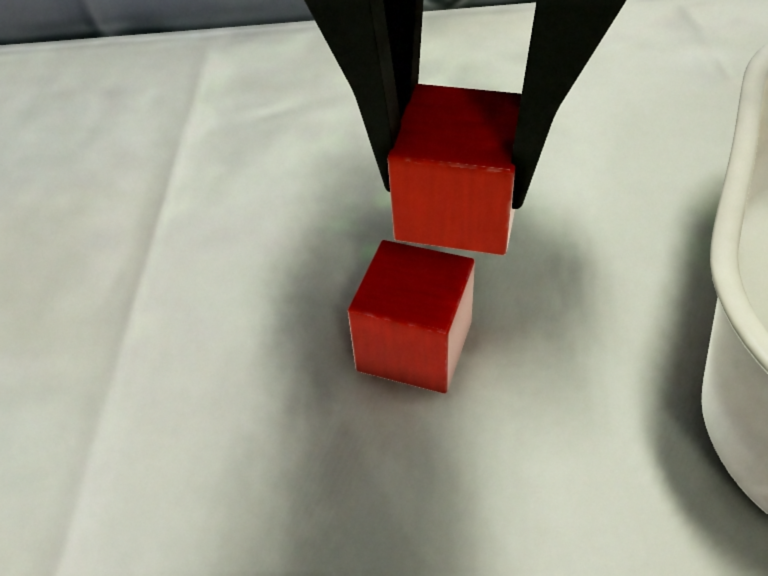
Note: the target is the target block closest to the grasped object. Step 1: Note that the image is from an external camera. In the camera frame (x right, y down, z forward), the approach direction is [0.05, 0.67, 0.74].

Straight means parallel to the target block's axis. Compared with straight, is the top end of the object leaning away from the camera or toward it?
Toward

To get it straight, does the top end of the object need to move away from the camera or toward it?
Away

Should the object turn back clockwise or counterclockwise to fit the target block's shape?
clockwise

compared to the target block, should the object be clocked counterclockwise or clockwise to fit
clockwise

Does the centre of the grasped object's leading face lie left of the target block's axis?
no

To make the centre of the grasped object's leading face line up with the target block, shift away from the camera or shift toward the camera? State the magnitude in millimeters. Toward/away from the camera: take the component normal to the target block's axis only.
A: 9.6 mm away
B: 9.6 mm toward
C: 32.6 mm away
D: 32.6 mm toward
B

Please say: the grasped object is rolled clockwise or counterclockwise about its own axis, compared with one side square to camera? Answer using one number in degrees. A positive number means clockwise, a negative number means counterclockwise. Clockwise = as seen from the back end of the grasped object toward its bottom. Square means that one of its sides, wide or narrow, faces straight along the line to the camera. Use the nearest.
10

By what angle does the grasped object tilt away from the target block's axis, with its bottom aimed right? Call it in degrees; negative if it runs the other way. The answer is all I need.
1

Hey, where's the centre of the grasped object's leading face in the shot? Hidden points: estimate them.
(458, 209)

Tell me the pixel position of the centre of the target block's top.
(412, 282)

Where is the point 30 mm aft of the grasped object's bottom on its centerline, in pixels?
(460, 126)

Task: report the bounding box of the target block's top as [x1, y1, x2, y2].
[345, 237, 476, 333]

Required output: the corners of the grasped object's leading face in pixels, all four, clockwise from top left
(417, 166), (521, 179), (505, 257), (392, 242)

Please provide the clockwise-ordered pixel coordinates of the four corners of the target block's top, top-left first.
(381, 237), (476, 256), (447, 333), (345, 309)

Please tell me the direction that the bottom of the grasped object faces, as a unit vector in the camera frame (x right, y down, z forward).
[0.07, 0.63, 0.77]

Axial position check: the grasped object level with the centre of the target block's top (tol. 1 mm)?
no

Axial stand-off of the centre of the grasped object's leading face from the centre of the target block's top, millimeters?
20.6 mm

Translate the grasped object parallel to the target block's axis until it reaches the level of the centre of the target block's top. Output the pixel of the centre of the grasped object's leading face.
(457, 259)
